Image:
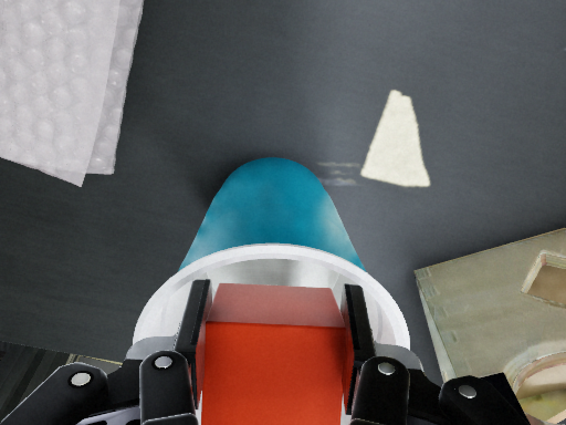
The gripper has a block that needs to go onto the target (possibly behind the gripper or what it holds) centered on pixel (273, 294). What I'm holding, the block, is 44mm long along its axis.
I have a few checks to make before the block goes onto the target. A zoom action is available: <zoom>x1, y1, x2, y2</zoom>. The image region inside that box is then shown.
<zoom>180, 215, 390, 425</zoom>
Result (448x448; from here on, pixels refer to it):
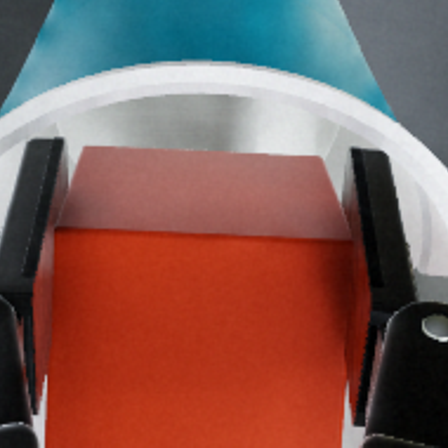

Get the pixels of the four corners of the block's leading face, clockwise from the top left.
[82, 143], [323, 154], [307, 381], [73, 371]

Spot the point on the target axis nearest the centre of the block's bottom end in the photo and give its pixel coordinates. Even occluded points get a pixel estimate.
[198, 257]

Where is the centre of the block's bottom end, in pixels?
[197, 264]

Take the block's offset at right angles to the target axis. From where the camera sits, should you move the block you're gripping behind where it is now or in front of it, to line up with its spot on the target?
In front

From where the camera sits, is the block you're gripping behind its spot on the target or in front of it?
Behind

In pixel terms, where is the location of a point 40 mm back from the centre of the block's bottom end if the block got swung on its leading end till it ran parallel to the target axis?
[196, 445]

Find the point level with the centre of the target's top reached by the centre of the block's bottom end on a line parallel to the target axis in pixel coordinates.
[197, 176]

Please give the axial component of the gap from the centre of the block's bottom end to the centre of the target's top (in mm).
26.2 mm

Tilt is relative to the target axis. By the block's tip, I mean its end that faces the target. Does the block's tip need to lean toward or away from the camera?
It needs to lean toward the camera.

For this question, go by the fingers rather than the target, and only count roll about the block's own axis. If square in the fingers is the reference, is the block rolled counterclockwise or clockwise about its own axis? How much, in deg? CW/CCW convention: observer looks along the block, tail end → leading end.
0°

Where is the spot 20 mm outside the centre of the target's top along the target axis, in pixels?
[198, 235]

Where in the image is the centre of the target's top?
[198, 170]
